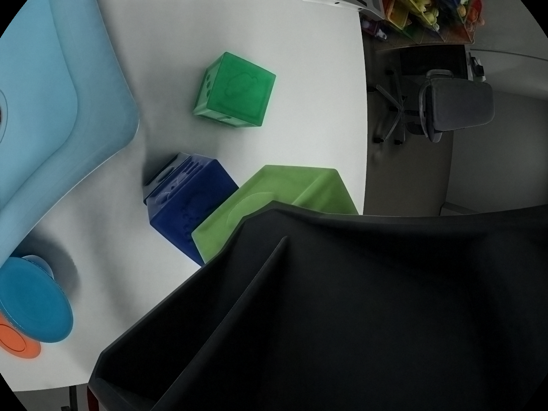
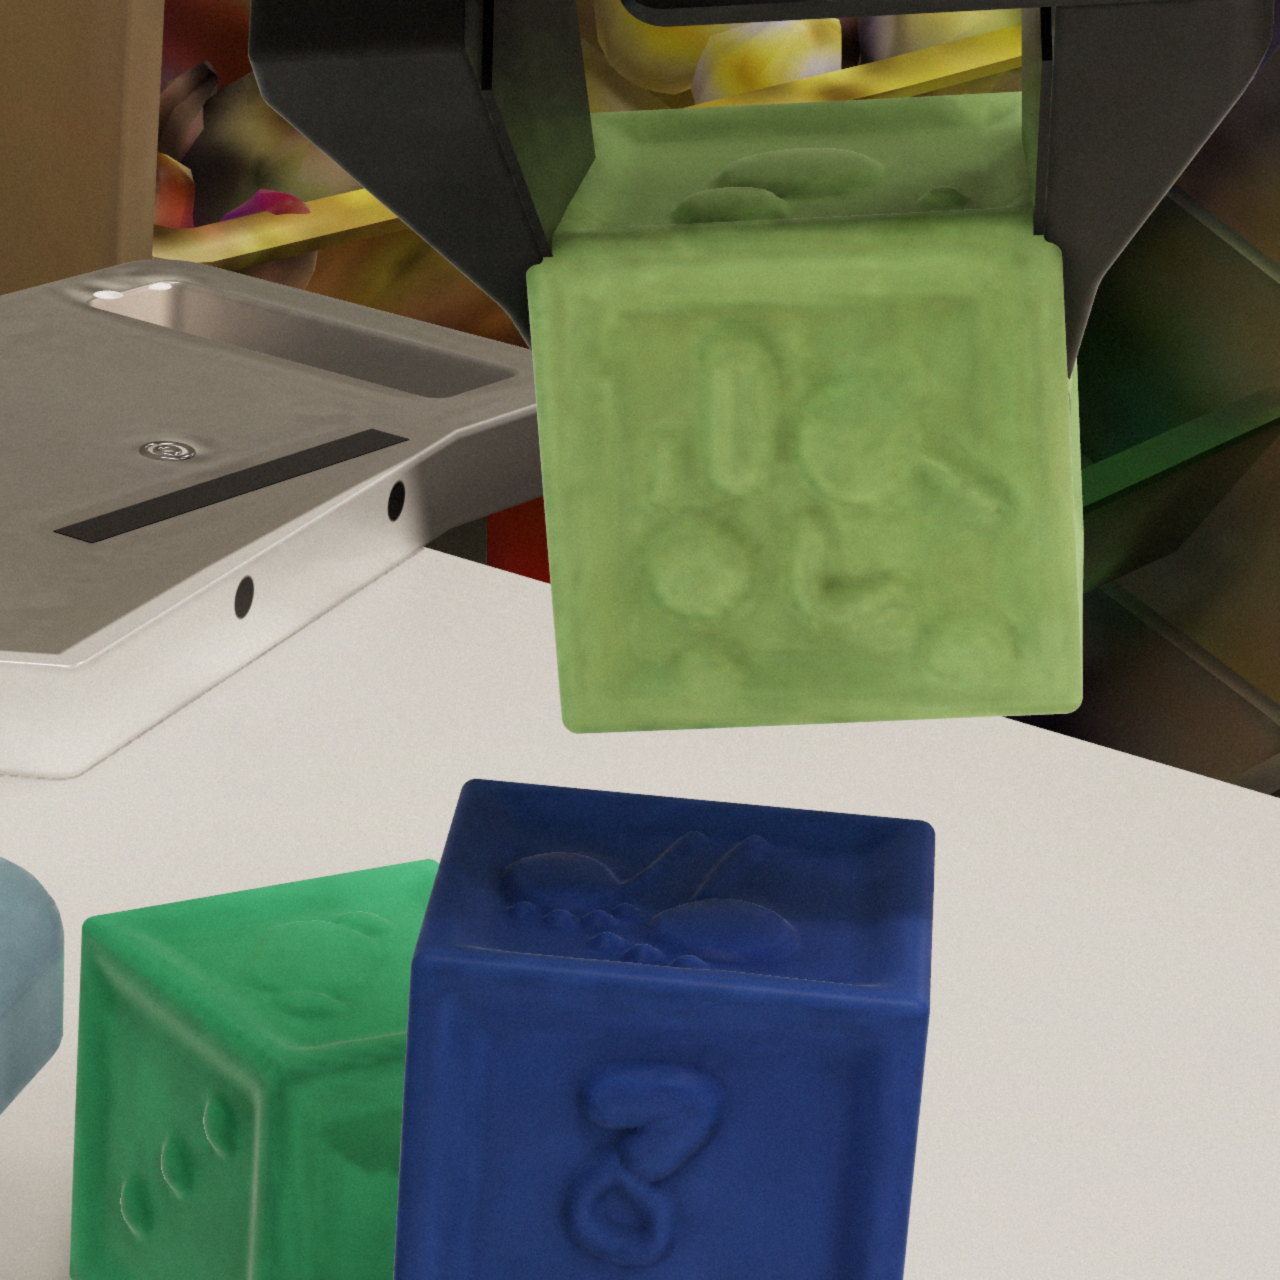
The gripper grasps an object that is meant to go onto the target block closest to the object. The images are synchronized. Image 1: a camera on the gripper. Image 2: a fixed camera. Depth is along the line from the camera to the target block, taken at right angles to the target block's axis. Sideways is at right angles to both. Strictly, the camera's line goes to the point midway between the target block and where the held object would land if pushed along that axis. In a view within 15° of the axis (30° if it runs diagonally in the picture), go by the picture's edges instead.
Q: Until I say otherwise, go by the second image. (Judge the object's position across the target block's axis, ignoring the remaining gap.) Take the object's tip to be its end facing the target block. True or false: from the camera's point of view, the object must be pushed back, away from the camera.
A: False
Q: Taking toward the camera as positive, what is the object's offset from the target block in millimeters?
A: -14.1 mm
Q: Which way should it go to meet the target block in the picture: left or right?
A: Left
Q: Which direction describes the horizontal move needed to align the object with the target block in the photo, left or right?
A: Left
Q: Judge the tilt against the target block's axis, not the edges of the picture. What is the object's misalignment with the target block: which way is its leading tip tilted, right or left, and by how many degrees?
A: Right, 8.1 degrees
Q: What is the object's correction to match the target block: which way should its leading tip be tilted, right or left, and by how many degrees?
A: Left, 8.1 degrees
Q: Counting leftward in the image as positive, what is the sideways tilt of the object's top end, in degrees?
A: 8.1°
